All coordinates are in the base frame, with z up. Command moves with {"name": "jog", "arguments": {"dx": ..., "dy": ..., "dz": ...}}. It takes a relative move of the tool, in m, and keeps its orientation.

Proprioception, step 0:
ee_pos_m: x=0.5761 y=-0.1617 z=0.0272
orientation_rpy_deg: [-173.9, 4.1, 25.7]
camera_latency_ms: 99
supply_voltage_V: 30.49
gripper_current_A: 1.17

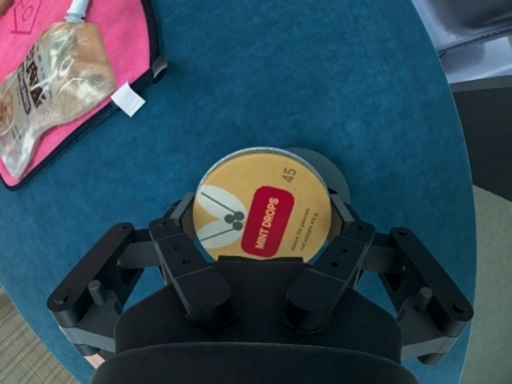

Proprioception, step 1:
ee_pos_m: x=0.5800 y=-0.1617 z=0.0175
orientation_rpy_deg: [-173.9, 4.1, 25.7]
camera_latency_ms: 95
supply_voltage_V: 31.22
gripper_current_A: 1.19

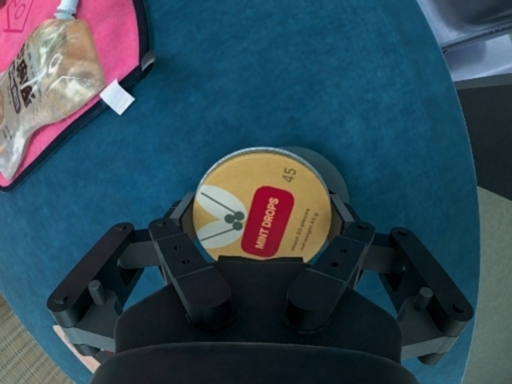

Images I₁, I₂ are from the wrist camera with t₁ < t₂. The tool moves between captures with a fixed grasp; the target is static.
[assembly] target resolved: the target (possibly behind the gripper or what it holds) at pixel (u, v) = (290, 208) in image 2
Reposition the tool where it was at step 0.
{"name": "jog", "arguments": {"dx": -0.0039, "dy": 0.0000, "dz": 0.0097}}

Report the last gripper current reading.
1.19 A
